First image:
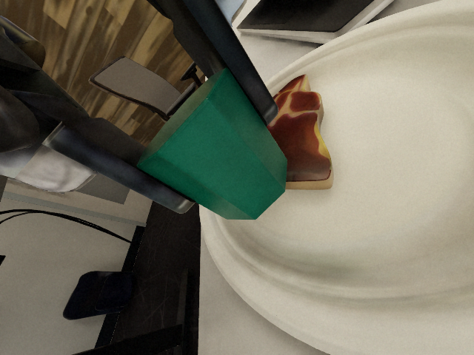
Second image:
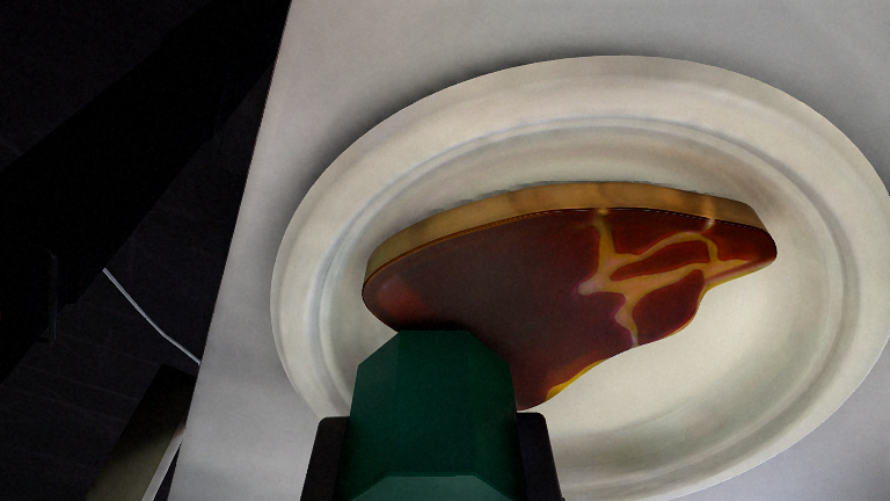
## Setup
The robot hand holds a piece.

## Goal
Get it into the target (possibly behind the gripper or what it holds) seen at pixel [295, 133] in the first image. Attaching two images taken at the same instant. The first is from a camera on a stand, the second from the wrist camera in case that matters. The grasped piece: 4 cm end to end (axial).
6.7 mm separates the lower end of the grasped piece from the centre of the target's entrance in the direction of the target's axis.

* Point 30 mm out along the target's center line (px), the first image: (269, 81)
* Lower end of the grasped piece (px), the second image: (434, 386)
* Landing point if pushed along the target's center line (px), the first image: (256, 187)
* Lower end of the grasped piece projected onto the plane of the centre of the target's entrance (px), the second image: (435, 366)
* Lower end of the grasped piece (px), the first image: (248, 182)
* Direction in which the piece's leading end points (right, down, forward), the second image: [-0.01, -0.53, 0.85]
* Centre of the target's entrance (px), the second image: (569, 355)
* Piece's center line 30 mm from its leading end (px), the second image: (433, 490)
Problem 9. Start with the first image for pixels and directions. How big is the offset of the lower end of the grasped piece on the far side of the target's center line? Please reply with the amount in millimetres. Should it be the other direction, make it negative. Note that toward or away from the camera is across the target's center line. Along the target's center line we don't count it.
-13
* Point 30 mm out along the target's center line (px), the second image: (587, 461)
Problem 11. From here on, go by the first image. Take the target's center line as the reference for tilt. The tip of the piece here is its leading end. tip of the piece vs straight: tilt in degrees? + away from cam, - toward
-6°
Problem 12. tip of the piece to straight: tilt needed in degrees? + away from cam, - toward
+6°
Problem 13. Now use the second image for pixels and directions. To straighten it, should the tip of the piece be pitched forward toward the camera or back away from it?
The tip should be pitched forward toward the camera.
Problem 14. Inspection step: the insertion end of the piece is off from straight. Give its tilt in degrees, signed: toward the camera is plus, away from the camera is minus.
-6°
